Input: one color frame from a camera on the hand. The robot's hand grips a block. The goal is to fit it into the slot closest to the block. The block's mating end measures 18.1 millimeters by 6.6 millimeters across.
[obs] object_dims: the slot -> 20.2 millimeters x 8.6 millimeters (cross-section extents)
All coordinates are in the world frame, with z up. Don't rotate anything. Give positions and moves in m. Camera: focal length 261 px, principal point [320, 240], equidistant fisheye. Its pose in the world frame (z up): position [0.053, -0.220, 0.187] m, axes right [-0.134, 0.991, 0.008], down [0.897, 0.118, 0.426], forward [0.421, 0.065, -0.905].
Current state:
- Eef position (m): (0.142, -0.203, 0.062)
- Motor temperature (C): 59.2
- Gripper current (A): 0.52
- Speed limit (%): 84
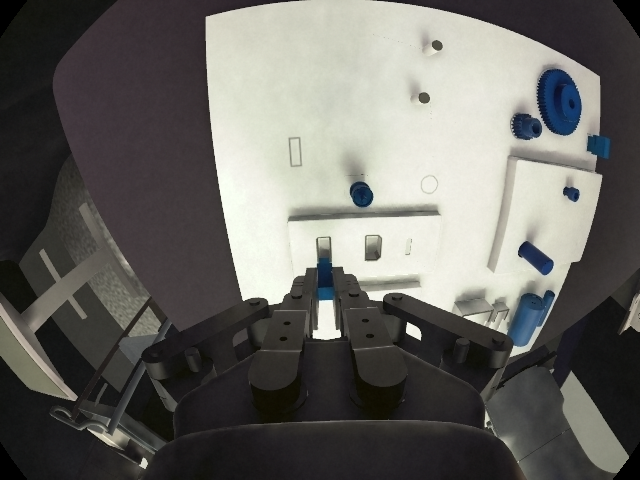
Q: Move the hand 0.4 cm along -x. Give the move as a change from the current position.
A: (-0.004, 0.000, 0.000)

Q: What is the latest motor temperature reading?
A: 59.2 C

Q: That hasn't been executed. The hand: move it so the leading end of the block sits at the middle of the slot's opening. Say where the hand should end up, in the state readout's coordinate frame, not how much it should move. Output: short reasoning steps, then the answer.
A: Now at (0.142, -0.203, 0.062)
Move by (0.000, 0.000, -0.027)
x: 0.142 + 0.000 = 0.142
y: -0.203 + 0.000 = -0.203
z: 0.062 - 0.027 = 0.035
=> (0.142, -0.203, 0.035)
